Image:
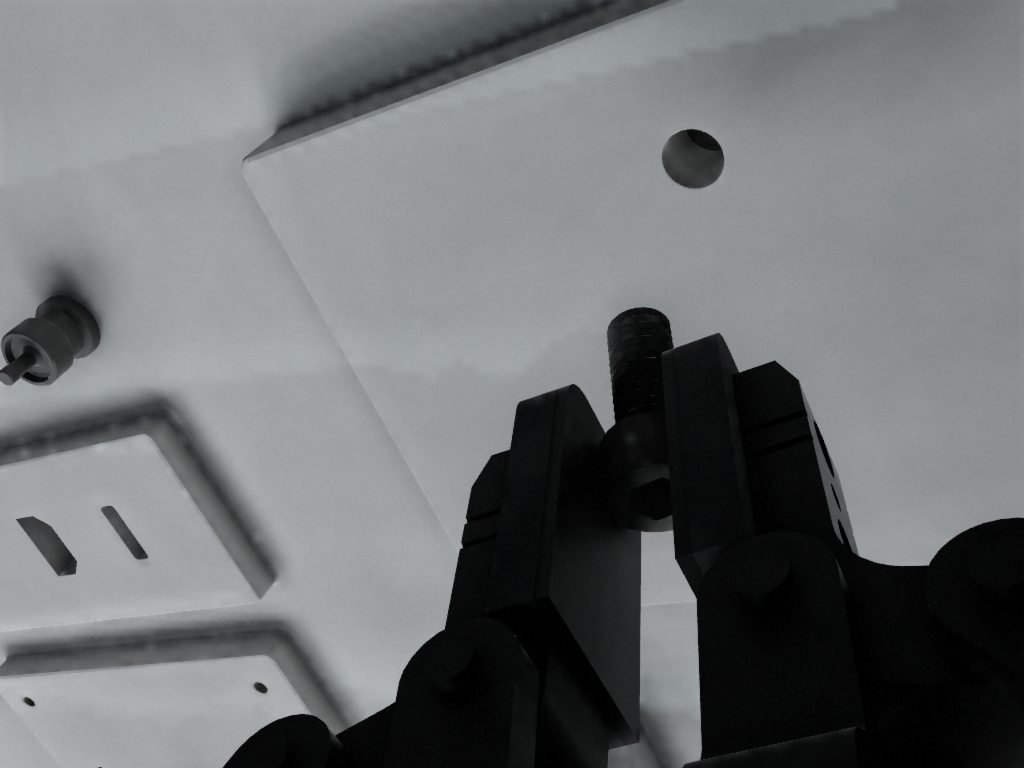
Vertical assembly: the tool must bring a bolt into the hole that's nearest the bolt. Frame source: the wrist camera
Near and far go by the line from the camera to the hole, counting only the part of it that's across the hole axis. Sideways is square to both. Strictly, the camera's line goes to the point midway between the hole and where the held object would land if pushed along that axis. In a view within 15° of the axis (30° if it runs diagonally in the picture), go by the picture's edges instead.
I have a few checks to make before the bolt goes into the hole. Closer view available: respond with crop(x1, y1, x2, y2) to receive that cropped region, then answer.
crop(440, 10, 1010, 580)
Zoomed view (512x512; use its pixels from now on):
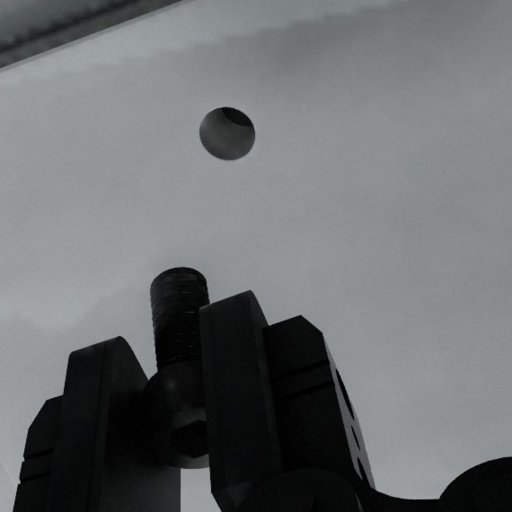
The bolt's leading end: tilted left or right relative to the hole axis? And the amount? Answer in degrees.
Left, 23°
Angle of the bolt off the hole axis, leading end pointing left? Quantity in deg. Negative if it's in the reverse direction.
23
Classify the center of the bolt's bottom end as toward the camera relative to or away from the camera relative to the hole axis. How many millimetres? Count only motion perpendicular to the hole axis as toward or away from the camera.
Away, 9.1 mm
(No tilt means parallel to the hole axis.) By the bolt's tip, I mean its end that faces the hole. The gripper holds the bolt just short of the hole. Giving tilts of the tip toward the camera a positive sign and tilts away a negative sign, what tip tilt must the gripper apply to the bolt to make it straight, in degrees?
-2°
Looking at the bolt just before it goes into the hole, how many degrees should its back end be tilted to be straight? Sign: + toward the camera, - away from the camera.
+2°
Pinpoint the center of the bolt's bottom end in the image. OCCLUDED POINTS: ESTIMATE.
(178, 286)
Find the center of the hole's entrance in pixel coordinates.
(227, 134)
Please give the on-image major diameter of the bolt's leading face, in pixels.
58 px
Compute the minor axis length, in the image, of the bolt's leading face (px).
41 px
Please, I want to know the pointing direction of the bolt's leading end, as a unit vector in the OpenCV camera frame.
[-0.01, -0.72, 0.69]
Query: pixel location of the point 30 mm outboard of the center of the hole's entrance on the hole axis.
(177, 221)
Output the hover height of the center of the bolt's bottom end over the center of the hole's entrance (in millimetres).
30.8 mm
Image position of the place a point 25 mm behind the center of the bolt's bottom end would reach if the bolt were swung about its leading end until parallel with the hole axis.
(125, 387)
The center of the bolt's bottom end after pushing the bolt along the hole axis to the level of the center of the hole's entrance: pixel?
(227, 190)
